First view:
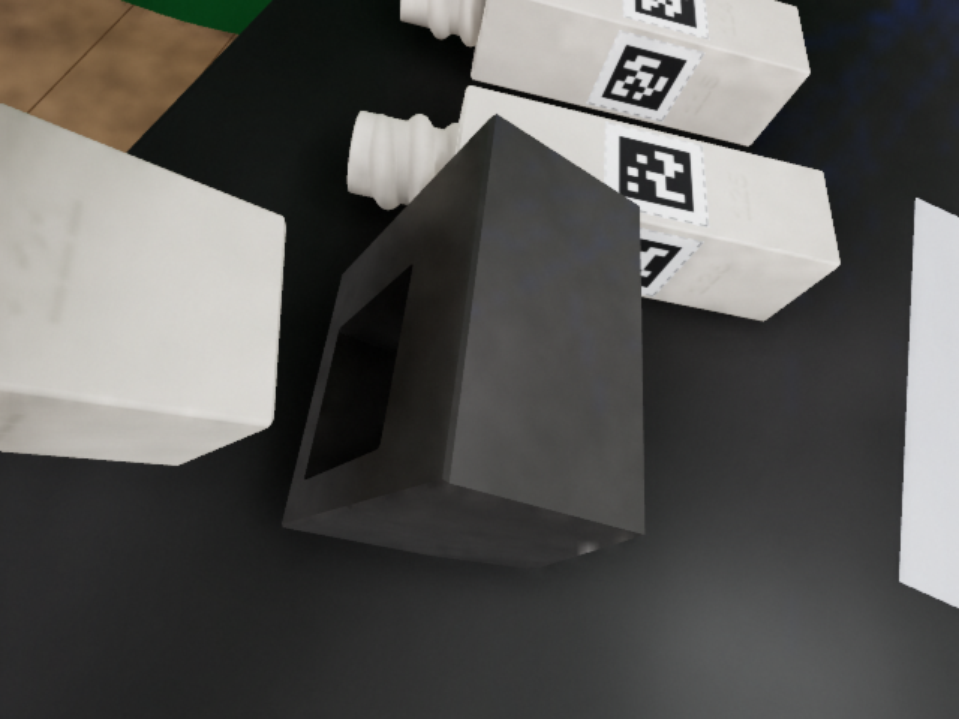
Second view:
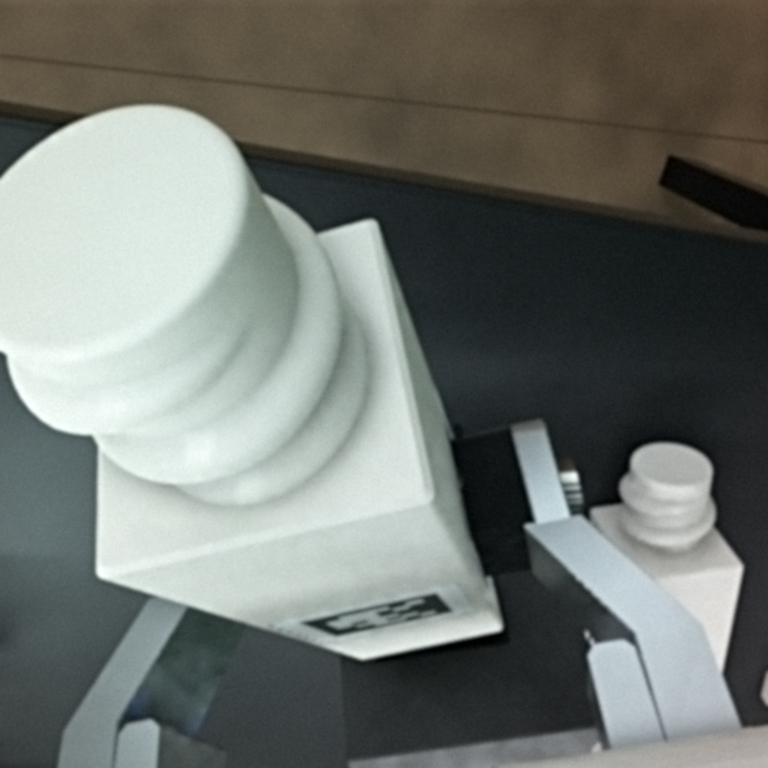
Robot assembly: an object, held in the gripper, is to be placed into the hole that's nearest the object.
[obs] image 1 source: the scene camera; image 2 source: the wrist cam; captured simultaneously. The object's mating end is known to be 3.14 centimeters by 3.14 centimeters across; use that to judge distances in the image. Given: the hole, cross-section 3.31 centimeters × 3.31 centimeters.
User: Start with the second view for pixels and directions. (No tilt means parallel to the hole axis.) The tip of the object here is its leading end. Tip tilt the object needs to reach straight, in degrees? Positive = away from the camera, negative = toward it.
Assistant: -13°
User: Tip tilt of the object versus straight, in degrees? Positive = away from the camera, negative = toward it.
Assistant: +13°
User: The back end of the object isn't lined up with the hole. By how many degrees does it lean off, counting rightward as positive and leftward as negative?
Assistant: -9°
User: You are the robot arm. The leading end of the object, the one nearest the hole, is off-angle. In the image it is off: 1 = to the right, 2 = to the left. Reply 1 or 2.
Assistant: 1
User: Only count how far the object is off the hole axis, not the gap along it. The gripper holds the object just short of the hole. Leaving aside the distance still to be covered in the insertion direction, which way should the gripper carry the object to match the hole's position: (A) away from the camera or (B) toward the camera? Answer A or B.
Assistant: A
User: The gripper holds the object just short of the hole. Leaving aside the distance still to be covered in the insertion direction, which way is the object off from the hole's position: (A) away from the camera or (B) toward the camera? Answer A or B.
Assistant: B
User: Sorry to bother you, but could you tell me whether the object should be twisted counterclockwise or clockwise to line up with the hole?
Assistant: Clockwise
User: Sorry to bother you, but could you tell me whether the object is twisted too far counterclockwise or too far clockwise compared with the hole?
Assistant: Counterclockwise
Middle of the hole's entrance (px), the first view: (355, 377)
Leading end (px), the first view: (231, 348)
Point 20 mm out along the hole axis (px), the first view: (244, 339)
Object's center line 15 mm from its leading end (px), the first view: (122, 323)
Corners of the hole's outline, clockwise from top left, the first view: (339, 328), (413, 262), (379, 448), (303, 480)
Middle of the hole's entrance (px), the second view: (431, 585)
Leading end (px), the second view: (417, 571)
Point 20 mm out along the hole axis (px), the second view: (431, 552)
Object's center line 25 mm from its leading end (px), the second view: (395, 547)
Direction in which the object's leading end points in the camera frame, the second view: [0.21, 0.42, 0.88]
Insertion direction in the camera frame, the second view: [0.05, 0.62, 0.79]
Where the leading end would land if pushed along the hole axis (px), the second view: (418, 607)
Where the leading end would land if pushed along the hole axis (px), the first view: (363, 390)
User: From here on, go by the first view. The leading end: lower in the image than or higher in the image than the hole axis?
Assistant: Lower
